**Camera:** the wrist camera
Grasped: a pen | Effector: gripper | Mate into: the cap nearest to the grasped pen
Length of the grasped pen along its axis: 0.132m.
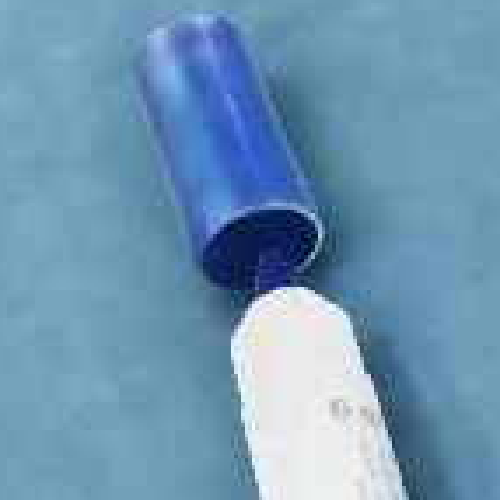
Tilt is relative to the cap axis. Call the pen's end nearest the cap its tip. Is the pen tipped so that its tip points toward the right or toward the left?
Its tip points toward the right.

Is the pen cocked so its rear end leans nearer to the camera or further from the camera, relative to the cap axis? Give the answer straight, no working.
Nearer

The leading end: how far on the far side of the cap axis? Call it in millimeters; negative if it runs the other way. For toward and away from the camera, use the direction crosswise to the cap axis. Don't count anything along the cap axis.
0.0
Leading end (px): (268, 254)
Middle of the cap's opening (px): (259, 250)
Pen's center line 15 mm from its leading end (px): (297, 362)
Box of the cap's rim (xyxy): [200, 209, 317, 289]
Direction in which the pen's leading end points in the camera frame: [-0.21, -0.85, 0.49]
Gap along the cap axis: 0.9 mm
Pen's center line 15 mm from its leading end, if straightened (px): (308, 362)
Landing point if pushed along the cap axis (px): (266, 248)
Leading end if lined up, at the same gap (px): (262, 256)
